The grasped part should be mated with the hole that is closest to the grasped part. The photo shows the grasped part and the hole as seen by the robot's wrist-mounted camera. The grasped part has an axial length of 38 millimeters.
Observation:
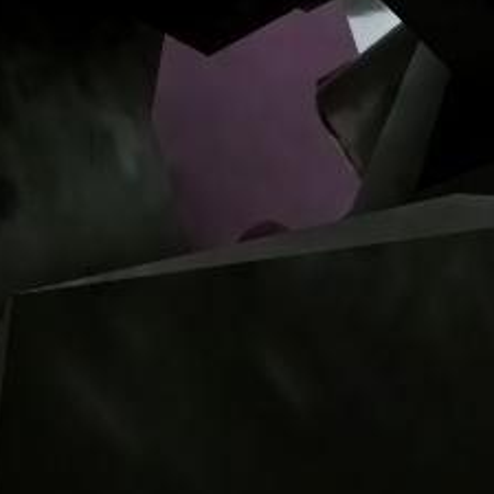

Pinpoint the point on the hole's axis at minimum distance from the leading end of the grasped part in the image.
[413, 255]
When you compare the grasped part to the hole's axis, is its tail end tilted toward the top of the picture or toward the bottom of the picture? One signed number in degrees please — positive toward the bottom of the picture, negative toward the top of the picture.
-5
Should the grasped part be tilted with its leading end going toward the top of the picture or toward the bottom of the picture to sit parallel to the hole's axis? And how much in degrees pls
5° up
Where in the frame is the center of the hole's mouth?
[303, 319]
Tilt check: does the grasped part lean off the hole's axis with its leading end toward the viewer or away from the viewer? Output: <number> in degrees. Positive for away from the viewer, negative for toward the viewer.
-15
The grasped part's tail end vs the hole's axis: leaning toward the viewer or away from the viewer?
Away
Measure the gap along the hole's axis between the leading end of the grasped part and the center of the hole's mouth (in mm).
10.7
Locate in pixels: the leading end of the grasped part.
[363, 163]
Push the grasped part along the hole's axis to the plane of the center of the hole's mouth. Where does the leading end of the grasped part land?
[254, 228]
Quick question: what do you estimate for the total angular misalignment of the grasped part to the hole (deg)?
16
